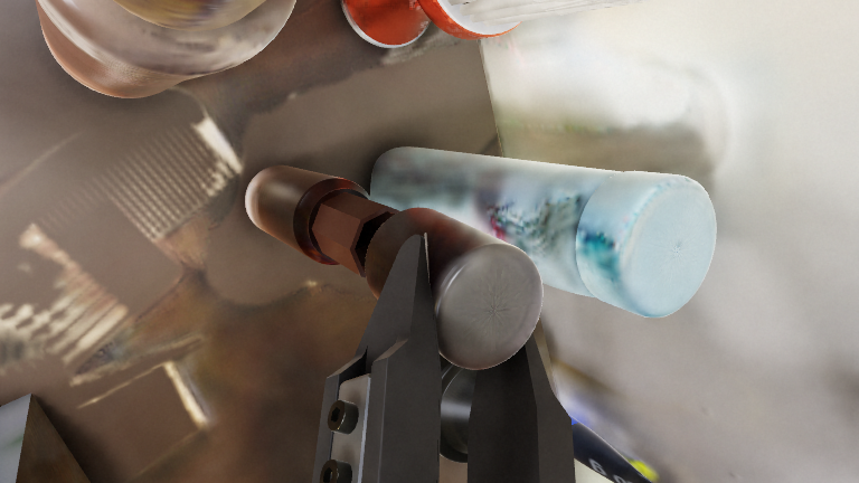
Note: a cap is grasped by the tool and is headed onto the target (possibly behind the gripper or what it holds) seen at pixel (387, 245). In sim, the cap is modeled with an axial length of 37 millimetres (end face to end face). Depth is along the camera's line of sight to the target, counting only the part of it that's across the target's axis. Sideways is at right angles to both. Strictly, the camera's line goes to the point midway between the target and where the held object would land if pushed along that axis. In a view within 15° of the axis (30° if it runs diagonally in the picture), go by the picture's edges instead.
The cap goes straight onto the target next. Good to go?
Not yet. Tilt the cap's rear end 4° toward the top of the picture, pivoting on its leading end. Shift the cap 2.5 mm further from the camera. Then guide it straight on.
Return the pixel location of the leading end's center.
(414, 259)
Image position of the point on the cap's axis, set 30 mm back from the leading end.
(474, 297)
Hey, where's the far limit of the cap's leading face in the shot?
(454, 278)
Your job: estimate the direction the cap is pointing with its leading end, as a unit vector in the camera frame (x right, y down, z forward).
[-0.47, -0.26, 0.84]
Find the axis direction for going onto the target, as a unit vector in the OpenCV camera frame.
[-0.50, -0.20, 0.84]
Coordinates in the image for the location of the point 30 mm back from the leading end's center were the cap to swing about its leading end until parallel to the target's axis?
(478, 290)
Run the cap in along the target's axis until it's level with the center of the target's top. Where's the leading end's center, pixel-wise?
(380, 243)
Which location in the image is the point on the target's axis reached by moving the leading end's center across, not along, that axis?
(422, 261)
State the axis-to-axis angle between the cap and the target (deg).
4°
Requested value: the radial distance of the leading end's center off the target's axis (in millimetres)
2.5 mm
